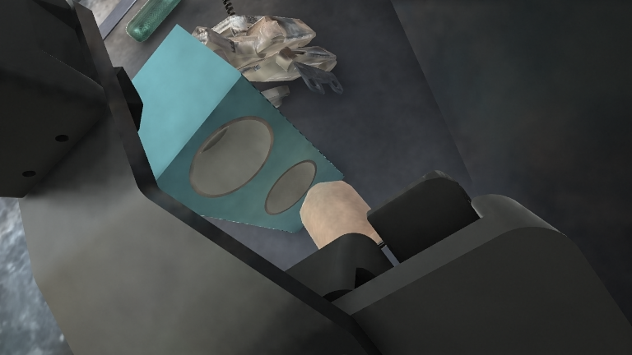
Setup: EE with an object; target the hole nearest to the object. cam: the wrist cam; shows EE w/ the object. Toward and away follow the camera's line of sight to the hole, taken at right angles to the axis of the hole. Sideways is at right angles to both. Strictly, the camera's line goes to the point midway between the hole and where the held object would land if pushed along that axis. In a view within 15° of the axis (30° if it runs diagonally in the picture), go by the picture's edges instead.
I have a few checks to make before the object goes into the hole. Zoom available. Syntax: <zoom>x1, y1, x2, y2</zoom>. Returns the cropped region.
<zoom>220, 120, 350, 250</zoom>
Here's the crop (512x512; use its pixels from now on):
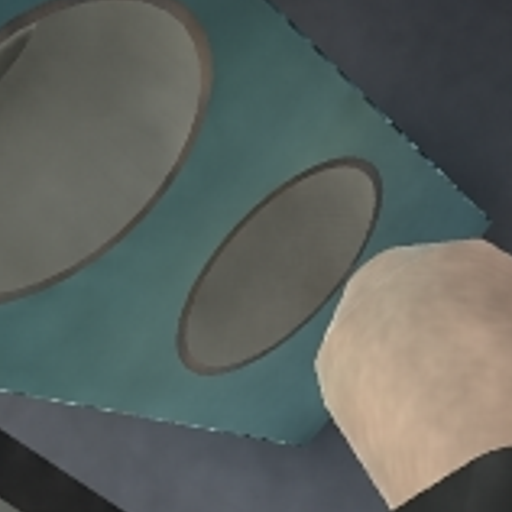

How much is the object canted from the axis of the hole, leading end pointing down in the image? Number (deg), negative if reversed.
-12

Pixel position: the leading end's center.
(375, 270)

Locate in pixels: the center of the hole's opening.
(284, 269)

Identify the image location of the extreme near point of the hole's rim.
(238, 231)

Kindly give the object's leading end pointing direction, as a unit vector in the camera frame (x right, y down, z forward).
[-0.56, -0.75, 0.35]

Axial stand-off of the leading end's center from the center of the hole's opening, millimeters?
9.6 mm

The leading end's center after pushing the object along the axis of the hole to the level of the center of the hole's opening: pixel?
(325, 226)

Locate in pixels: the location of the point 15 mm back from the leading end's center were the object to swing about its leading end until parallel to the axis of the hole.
(459, 343)
